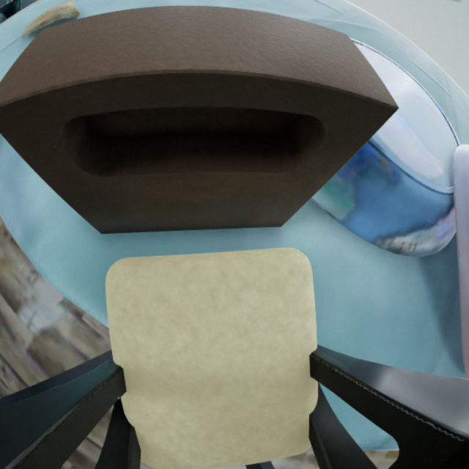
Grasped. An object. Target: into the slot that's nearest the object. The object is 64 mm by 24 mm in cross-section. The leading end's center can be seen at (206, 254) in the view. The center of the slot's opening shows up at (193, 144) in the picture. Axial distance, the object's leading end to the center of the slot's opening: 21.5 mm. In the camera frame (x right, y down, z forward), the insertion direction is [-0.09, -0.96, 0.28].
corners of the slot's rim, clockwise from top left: (48, 122), (338, 120), (298, 173), (86, 178)
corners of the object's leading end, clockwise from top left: (110, 256), (302, 244), (285, 251), (128, 261)
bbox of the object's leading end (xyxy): [110, 244, 302, 261]
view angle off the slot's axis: 52°
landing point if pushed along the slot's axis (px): (203, 193)
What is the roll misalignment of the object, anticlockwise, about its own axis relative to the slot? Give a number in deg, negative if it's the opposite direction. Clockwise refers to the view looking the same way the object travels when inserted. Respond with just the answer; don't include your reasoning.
3
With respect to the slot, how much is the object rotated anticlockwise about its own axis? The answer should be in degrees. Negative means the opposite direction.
3
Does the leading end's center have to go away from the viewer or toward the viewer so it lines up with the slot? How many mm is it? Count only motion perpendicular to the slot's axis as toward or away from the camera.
27 mm toward
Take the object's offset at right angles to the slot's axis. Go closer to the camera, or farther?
Closer.
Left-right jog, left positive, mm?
2 mm
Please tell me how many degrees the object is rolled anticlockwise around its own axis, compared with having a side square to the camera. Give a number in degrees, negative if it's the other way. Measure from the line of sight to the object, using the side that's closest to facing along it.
0
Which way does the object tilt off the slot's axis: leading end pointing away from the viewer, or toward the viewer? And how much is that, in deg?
6° toward
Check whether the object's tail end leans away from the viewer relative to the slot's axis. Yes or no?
yes
